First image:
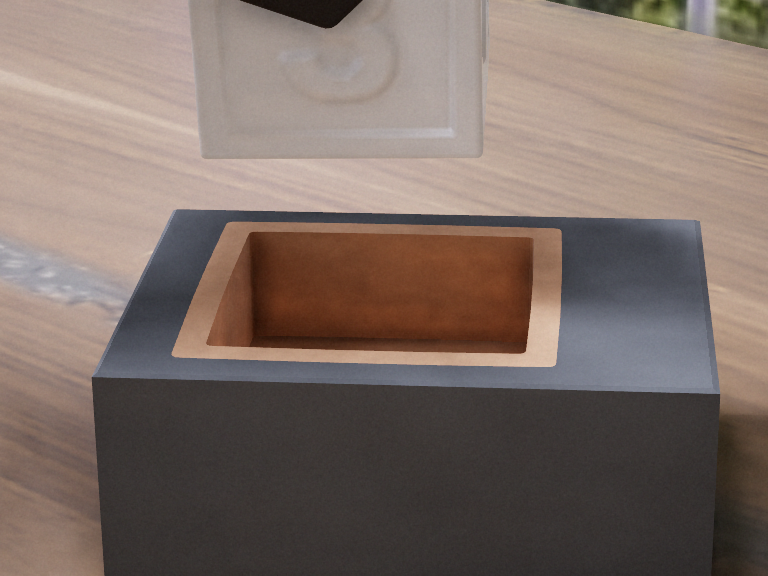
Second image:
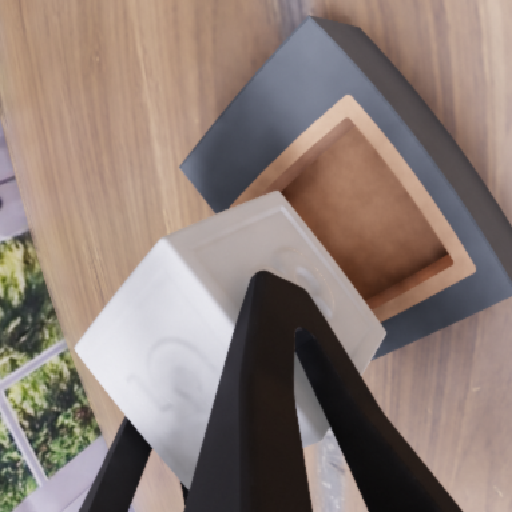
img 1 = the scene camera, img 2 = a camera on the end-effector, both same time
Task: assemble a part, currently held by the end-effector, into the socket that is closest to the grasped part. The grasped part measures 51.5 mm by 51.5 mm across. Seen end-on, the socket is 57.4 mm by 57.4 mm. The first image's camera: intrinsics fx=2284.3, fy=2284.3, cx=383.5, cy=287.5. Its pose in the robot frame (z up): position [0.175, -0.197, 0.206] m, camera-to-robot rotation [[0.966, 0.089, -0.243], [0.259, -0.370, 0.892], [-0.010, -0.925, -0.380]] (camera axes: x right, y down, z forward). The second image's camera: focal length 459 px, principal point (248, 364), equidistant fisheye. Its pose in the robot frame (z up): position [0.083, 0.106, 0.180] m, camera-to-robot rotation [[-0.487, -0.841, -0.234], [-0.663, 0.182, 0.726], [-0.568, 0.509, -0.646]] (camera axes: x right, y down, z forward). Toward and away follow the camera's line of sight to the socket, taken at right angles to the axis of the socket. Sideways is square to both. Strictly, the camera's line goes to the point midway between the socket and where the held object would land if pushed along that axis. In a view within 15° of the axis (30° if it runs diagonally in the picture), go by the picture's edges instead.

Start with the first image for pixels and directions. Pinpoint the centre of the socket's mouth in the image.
(378, 288)

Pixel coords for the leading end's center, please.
(351, 104)

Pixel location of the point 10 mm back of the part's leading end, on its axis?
(349, 55)

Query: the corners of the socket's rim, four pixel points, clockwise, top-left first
(248, 230), (535, 236), (527, 354), (202, 346)

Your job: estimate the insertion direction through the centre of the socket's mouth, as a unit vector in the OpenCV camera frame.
[0.01, 0.92, 0.38]

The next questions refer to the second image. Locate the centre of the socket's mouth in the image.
(340, 232)

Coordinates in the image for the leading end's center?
(276, 302)

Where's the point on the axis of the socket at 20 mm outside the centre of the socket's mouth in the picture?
(313, 251)

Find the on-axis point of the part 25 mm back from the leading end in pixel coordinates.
(234, 338)

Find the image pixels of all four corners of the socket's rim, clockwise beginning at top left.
(242, 211), (347, 114), (456, 264), (331, 331)

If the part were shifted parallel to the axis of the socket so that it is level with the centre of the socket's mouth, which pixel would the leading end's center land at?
(321, 267)

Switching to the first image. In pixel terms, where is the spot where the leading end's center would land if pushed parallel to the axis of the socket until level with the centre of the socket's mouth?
(354, 258)

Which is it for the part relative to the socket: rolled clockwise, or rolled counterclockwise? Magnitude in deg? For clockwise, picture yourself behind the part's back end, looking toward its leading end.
Counterclockwise, 1°

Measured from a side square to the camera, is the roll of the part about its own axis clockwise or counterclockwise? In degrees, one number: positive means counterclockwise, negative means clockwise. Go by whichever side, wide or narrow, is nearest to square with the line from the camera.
-5

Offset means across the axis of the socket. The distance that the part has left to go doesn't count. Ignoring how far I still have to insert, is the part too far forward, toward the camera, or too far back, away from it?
It's too far back.

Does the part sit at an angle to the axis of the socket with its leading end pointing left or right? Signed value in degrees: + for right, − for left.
1

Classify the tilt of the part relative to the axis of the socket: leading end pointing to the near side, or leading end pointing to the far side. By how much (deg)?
Far side, 6°

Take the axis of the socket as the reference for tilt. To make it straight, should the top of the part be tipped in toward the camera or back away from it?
It should be tipped 6 degrees back away from the camera.

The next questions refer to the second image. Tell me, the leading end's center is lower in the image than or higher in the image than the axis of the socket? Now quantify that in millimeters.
Lower, 6 mm

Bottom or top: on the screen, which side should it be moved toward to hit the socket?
top
